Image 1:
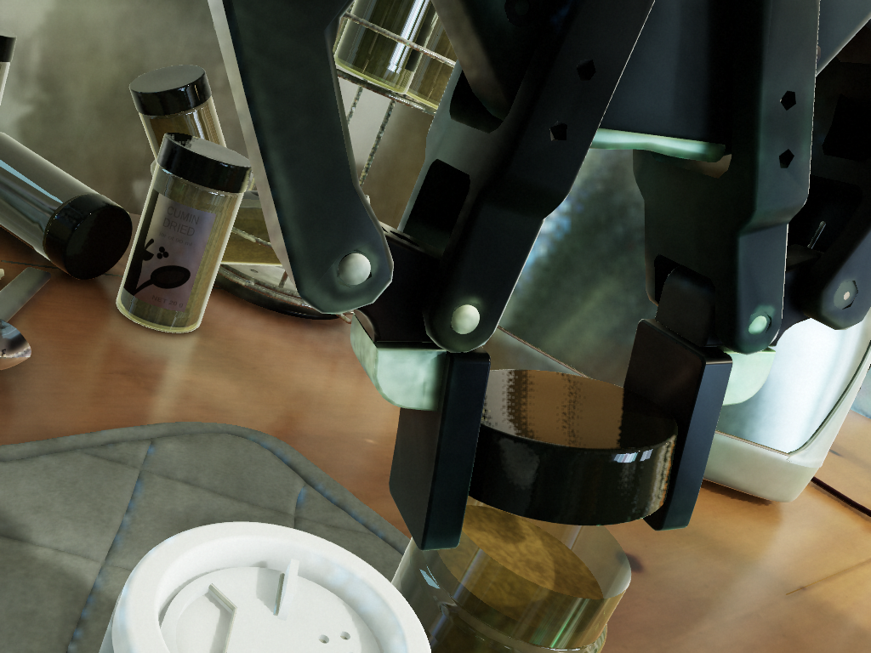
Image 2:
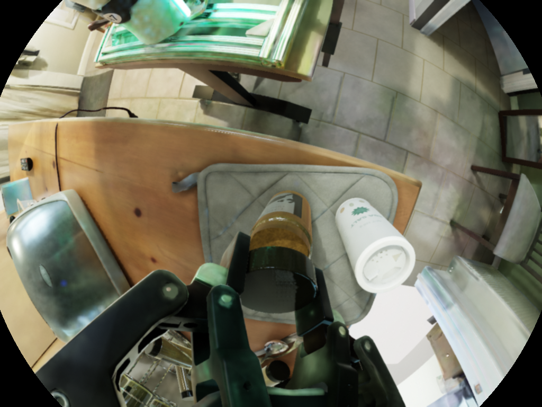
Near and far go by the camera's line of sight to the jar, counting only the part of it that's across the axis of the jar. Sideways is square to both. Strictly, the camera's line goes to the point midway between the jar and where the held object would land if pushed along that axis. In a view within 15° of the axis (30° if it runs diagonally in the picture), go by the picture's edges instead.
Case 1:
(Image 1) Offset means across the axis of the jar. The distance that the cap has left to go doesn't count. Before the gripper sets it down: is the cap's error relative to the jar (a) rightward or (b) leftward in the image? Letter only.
b
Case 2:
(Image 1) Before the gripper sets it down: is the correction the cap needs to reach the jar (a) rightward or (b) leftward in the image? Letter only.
a
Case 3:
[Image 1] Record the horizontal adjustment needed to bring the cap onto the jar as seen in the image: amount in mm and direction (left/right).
2.8 mm right
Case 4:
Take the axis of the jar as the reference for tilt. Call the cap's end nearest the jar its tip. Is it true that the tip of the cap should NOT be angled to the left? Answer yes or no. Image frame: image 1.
no
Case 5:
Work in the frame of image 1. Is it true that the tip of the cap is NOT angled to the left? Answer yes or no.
yes
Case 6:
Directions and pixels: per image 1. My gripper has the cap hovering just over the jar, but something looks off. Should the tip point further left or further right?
Further left.
